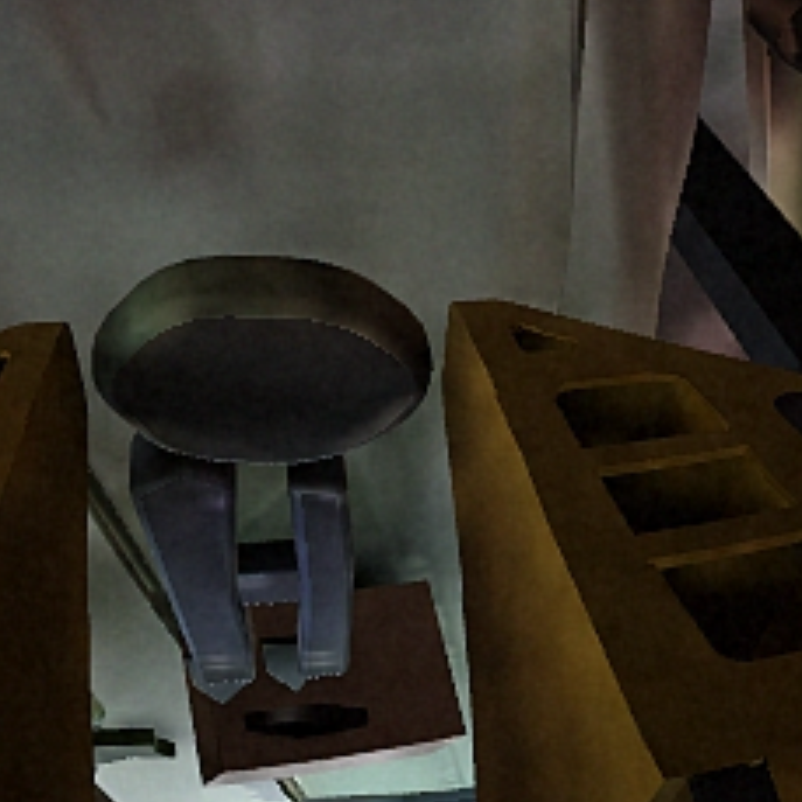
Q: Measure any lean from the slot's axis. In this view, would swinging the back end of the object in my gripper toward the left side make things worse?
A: Yes
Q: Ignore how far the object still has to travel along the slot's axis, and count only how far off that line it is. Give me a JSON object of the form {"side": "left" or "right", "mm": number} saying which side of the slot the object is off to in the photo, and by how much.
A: {"side": "left", "mm": 16}
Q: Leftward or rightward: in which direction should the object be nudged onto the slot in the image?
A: Rightward
